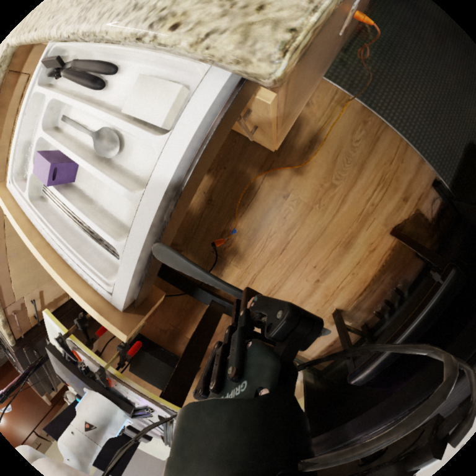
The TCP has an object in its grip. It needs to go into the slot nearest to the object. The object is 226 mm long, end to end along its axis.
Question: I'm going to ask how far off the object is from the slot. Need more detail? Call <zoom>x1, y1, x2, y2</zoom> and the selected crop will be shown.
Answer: <zoom>0, 130, 230, 360</zoom>
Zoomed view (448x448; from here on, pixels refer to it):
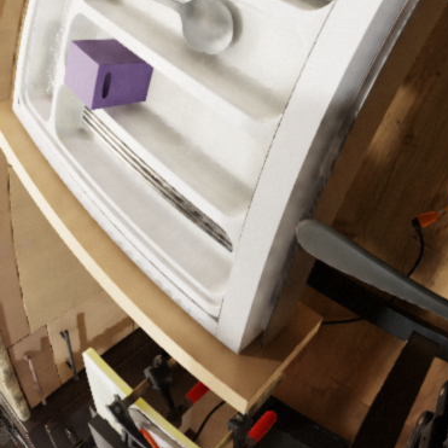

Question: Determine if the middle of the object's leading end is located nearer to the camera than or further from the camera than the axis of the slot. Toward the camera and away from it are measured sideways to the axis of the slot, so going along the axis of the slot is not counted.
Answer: nearer

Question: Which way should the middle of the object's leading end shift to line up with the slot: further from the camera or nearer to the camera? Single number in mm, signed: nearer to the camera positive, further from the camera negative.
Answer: -13.5

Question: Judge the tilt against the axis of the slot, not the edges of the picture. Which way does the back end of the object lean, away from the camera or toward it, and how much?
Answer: Away from the camera, 8 degrees.

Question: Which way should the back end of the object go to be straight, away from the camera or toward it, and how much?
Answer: Toward the camera, 8 degrees.
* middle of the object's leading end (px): [297, 226]
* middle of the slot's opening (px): [106, 85]
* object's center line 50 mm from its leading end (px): [383, 276]
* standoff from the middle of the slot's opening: 195.9 mm
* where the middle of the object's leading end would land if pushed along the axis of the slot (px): [99, 73]
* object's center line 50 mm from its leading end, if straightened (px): [380, 281]
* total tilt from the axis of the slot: 8 degrees
